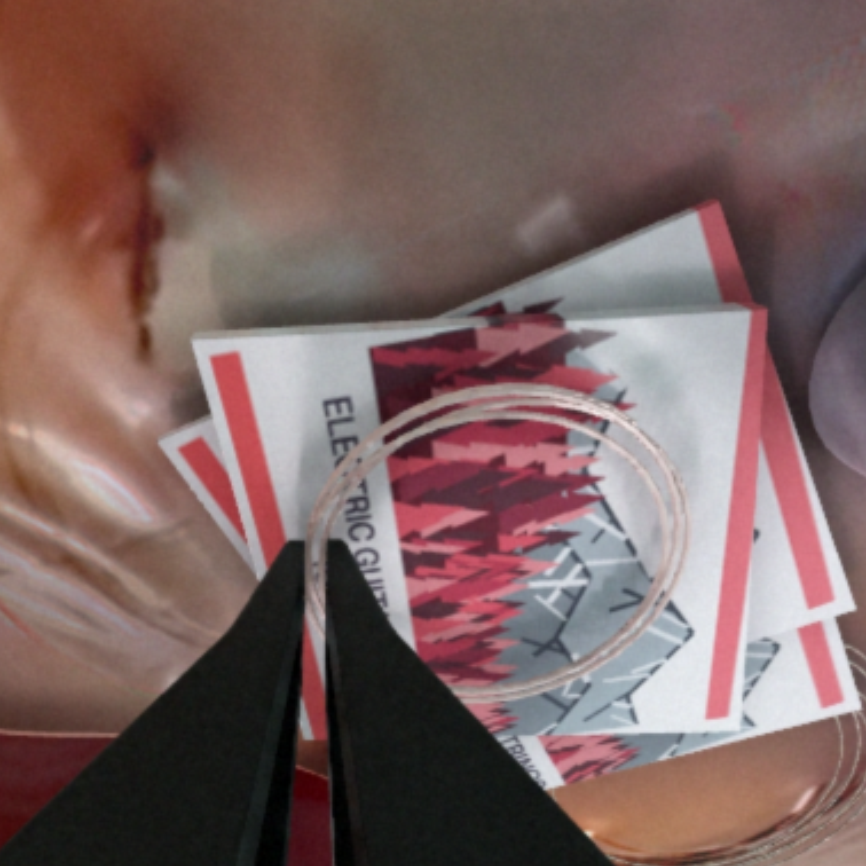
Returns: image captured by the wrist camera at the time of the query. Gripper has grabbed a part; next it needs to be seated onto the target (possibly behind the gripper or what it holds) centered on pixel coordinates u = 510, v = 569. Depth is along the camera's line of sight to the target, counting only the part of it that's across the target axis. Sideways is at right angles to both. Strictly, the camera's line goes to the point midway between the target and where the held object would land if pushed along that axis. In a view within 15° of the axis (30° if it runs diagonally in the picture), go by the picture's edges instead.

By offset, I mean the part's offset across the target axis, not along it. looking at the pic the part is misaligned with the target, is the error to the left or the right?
to the left
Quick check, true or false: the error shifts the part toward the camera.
True
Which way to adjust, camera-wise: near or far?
Far.
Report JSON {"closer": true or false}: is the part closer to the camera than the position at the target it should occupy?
{"closer": true}
